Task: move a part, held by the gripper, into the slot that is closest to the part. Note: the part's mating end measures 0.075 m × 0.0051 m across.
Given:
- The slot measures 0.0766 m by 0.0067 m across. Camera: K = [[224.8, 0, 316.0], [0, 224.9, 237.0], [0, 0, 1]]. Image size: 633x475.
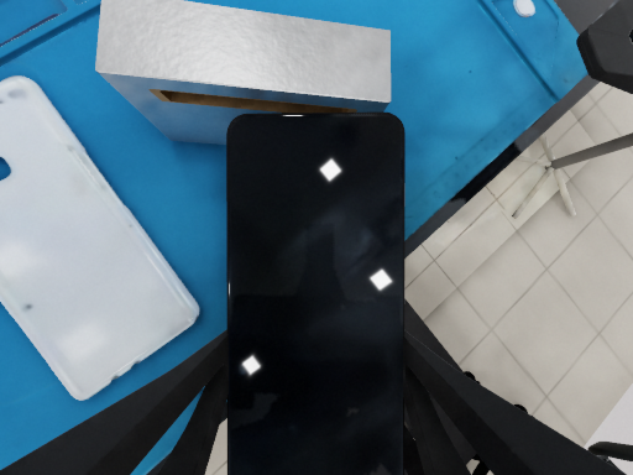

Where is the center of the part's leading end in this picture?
[316, 114]

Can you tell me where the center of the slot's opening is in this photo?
[259, 105]

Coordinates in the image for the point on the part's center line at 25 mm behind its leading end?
[315, 173]

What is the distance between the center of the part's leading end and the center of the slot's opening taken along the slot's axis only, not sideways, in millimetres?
4

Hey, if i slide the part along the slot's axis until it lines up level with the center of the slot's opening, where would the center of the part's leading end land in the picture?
[316, 106]

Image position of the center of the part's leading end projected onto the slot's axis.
[259, 113]

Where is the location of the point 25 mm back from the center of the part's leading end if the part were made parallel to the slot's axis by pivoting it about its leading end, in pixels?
[315, 171]

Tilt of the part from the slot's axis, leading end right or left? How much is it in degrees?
1° left

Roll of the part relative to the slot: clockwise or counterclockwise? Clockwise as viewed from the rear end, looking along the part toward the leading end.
Counterclockwise

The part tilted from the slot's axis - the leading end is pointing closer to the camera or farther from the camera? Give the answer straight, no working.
Closer

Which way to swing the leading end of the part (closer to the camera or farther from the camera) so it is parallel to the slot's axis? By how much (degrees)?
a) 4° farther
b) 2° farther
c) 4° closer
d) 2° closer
a
